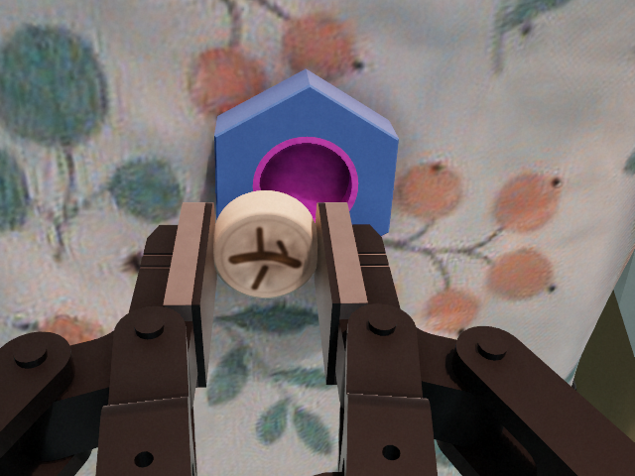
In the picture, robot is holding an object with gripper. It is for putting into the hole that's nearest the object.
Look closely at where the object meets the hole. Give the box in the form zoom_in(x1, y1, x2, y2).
zoom_in(70, 80, 360, 370)
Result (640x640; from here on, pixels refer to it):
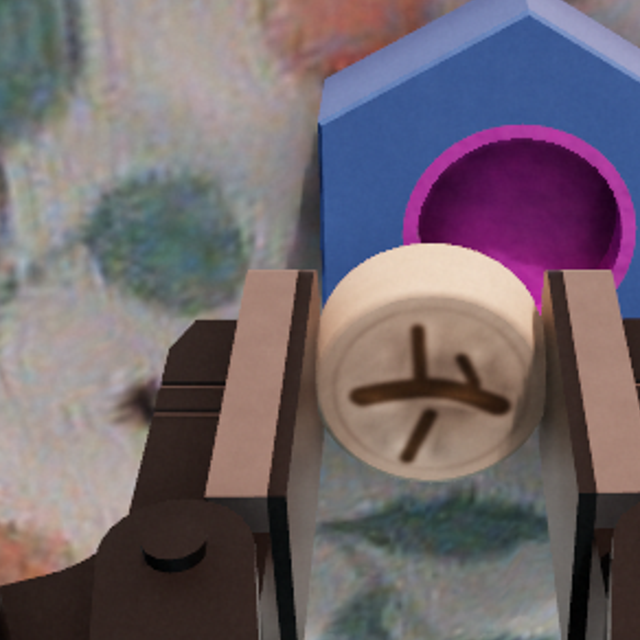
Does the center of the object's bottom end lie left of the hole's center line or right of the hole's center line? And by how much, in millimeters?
11 mm left
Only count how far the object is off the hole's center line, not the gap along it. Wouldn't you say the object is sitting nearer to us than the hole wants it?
Yes
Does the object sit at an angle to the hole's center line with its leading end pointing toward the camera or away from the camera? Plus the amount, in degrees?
5° toward
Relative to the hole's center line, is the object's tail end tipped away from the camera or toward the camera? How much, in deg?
5° away
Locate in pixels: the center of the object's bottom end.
(431, 339)
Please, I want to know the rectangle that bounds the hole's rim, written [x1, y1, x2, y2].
[417, 138, 621, 327]
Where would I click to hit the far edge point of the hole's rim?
(526, 326)
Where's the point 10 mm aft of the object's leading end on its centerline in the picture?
(431, 391)
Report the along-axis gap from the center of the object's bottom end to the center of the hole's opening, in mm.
31
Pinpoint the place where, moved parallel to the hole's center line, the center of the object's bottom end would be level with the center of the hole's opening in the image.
(428, 225)
